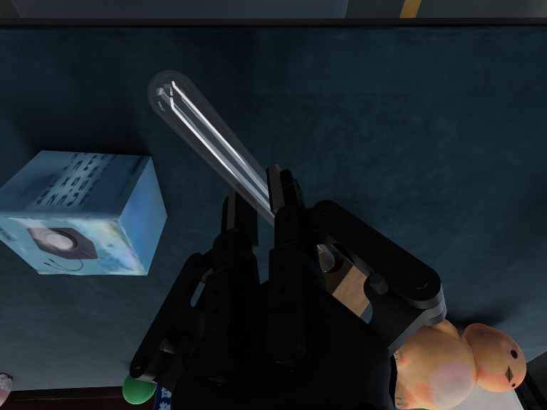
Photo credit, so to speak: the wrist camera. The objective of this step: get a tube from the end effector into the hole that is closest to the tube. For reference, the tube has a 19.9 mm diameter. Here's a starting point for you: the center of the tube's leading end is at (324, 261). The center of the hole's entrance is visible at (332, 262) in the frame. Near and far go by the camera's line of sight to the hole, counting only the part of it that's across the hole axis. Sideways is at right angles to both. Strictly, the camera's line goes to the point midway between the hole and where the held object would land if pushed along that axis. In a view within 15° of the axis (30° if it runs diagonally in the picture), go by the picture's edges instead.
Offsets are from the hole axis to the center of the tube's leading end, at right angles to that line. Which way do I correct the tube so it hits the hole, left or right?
right

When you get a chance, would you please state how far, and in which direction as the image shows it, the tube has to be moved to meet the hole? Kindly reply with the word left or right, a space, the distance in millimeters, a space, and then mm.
right 5.5 mm

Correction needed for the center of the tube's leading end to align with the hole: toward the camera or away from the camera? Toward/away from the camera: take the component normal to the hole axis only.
away

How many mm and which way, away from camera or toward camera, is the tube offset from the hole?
5.1 mm toward the camera.

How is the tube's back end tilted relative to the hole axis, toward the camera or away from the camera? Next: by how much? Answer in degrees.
toward, 10°

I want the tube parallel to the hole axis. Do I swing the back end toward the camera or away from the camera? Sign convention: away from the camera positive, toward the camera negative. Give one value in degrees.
+10
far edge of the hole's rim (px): (325, 254)
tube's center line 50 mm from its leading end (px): (303, 238)
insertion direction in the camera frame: [0.53, 0.61, 0.59]
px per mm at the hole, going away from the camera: 0.9
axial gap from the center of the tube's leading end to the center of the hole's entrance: 14.2 mm
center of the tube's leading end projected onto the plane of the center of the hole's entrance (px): (330, 269)
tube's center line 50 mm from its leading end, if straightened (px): (297, 231)
